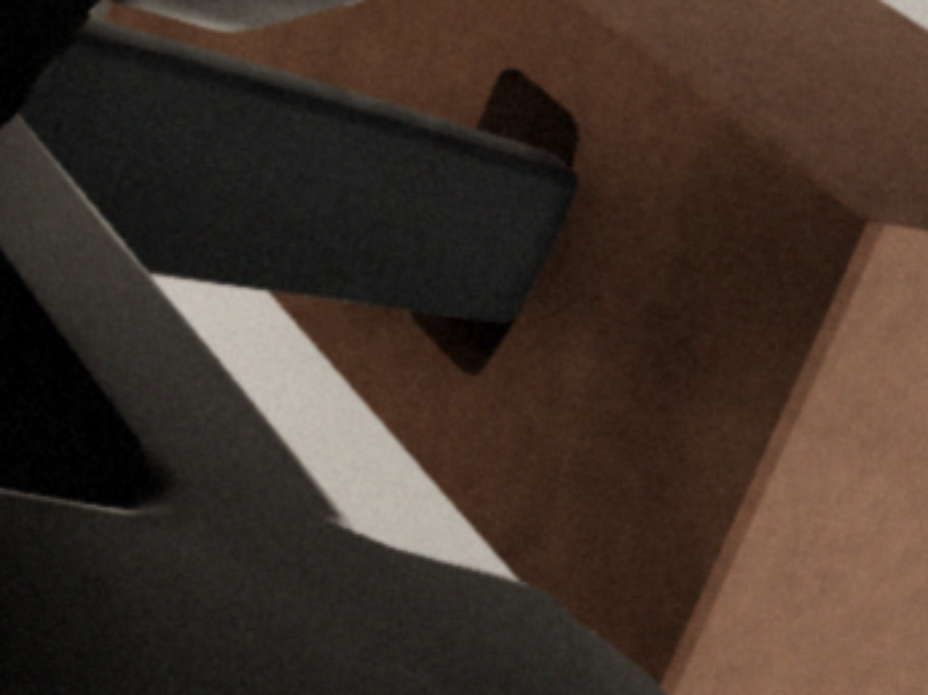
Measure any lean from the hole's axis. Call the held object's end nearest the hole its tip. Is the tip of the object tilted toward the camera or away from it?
away
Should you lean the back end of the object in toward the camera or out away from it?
away
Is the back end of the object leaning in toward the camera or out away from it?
toward
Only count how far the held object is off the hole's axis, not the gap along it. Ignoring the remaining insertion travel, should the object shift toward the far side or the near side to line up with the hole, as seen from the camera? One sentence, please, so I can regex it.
It should shift toward the far side.
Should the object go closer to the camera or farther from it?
Farther
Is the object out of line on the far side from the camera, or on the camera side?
On the camera side, 9.5 mm.
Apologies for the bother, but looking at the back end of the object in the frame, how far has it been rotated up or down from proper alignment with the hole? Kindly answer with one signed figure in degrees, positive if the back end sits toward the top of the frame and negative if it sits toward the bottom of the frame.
+3°
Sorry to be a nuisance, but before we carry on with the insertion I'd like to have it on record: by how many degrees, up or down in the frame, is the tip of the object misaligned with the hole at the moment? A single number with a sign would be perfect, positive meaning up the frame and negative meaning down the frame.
-3°
